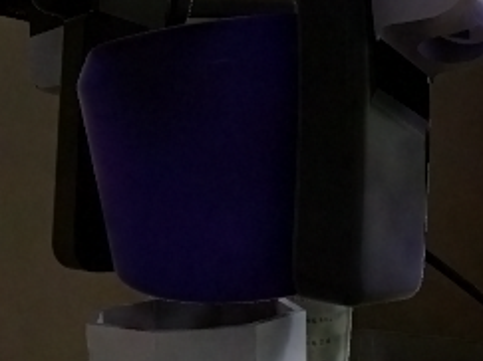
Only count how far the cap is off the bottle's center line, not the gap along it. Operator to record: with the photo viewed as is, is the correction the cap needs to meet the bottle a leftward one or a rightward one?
Leftward
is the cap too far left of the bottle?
no
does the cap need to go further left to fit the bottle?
yes
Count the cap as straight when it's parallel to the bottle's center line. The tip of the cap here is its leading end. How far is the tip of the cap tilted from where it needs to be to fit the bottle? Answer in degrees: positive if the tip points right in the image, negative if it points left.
+4°
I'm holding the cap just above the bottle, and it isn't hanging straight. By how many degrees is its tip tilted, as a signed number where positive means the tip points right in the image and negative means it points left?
4°
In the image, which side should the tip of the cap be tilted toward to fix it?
Left
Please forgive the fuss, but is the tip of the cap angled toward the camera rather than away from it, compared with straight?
No
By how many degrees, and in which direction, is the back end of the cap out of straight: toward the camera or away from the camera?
13°, toward the camera
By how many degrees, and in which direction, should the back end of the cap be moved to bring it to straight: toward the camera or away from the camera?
13°, away from the camera
